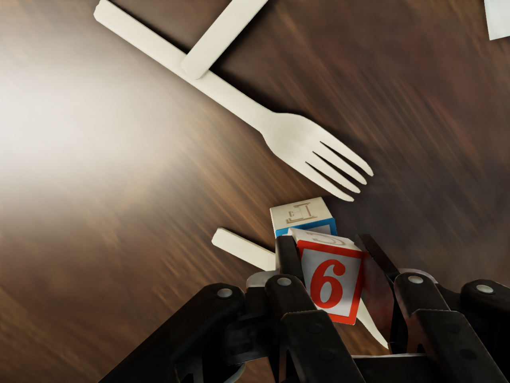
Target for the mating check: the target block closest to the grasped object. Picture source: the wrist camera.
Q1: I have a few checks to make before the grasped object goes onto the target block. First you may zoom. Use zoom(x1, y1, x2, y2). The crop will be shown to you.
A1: zoom(240, 180, 390, 330)
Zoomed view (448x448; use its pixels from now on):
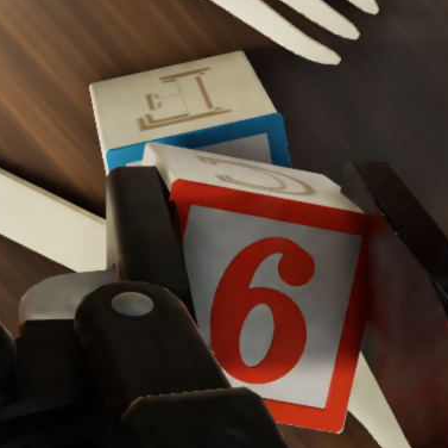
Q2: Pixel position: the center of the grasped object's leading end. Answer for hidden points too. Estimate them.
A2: (216, 249)
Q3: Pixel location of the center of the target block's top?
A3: (206, 212)
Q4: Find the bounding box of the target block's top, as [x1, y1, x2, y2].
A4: [99, 112, 310, 306]
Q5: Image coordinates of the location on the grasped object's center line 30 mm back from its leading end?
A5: (254, 307)
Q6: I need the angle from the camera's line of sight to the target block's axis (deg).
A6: 28°
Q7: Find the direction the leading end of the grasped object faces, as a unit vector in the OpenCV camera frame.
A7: [-0.02, -0.07, 1.00]
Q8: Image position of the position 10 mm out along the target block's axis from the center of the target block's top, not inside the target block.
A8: (216, 241)
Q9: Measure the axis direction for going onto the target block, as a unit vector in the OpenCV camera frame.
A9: [-0.02, -0.31, 0.95]
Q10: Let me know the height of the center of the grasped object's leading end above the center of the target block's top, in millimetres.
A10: 7.6 mm
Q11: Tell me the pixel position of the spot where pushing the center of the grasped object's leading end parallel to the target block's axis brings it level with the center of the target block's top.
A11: (209, 226)
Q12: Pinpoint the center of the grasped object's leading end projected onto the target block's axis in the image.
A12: (214, 234)
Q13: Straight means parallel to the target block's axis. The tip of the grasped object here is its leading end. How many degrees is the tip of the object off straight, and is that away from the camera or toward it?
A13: 13°, away from the camera
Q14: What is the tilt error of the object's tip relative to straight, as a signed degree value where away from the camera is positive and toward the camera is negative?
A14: +13°
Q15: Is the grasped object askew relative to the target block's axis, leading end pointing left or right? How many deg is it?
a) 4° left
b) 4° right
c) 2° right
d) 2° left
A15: a
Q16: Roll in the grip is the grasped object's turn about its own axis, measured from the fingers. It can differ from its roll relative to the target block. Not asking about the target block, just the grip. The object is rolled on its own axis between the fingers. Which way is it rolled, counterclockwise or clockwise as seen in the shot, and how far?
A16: Clockwise, 11°
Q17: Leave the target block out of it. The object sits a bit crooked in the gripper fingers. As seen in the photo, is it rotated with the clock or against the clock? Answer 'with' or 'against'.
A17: with
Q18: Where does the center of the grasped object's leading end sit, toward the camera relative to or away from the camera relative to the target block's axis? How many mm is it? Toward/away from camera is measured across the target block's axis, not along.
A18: away, 2.6 mm
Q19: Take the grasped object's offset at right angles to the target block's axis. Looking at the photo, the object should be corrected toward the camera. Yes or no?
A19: Yes
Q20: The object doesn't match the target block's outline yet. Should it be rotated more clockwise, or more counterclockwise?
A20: It should be rotated more counterclockwise.
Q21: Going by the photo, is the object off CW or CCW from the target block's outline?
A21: It's off 24° CW.
